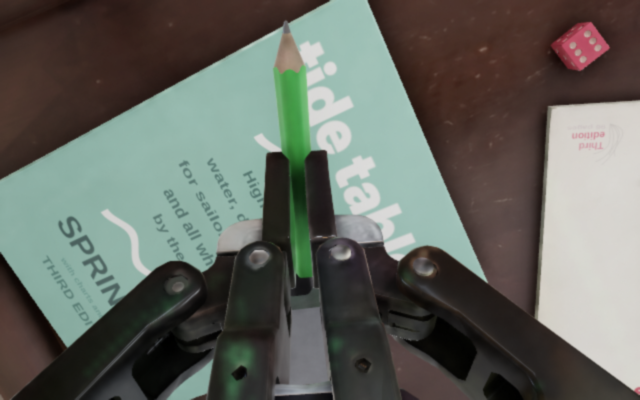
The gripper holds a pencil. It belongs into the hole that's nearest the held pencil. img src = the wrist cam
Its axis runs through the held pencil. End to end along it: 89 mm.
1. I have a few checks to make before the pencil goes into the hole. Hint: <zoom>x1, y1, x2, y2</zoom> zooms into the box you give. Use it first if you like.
<zoom>240, 190, 370, 320</zoom>
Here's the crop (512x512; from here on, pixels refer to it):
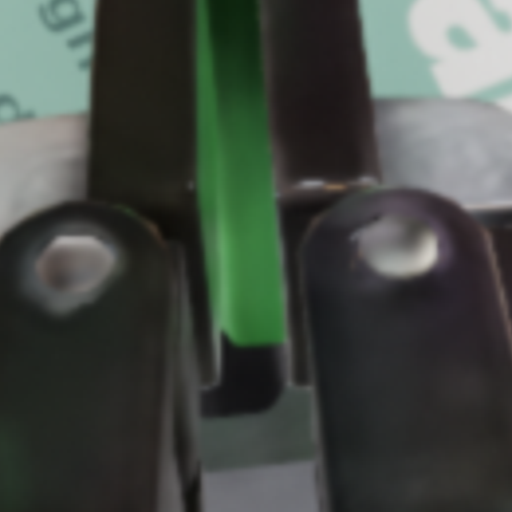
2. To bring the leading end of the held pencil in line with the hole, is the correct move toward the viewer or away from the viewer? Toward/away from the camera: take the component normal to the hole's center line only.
toward
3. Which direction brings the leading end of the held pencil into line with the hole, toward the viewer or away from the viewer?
toward
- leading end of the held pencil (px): [260, 315]
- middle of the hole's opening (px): [233, 368]
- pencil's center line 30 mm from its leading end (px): [239, 59]
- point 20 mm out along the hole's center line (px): [199, 213]
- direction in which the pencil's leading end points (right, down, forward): [0.04, 0.80, 0.60]
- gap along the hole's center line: 4 mm
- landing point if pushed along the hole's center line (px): [267, 347]
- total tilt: 5°
